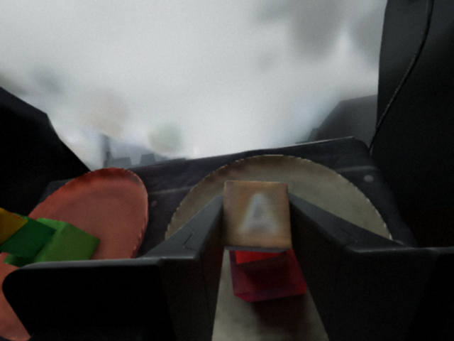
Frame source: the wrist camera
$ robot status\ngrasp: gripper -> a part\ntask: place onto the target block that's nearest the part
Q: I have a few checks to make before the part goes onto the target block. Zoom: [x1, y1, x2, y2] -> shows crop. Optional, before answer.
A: [200, 170, 340, 310]
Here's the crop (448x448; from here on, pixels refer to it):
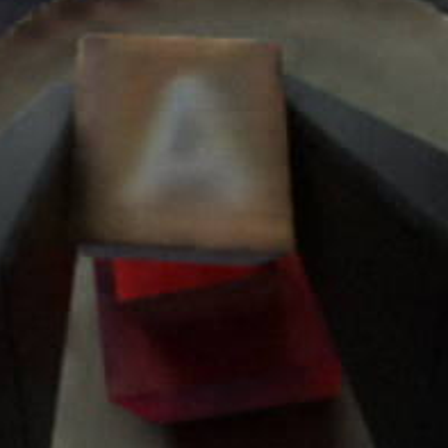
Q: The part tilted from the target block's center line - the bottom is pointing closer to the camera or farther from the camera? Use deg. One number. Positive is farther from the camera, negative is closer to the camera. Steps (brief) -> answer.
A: Bottom at [167, 173]
20 mm back along its center line: [175, 148]
If it were straight, that would be at [146, 120]
The difference has a component of 33.6 px closer to the camera
At about 6.04 px/mm, that's 33.6 / 6.04 = 5.6 mm
Its rear end leans asin(5.6 / 20) = 16° that way, so its bottom points farther from the camera
=> 16
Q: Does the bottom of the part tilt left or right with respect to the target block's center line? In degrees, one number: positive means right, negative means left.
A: -7
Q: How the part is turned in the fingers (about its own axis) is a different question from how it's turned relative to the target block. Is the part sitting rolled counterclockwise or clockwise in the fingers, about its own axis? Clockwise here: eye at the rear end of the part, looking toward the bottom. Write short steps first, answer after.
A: Across its bottom, its midline runs from [85, 169] to [251, 177]
Square in the fingers, that would run from [85, 176] to [251, 169]
So it's rolled about 5° clockwise
=> Clockwise
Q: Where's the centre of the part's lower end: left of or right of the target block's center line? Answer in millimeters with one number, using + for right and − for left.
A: 0.1
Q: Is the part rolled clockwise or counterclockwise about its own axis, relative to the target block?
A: Clockwise
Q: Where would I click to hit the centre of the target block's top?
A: [180, 208]
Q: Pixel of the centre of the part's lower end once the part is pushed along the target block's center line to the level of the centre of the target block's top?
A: [181, 207]
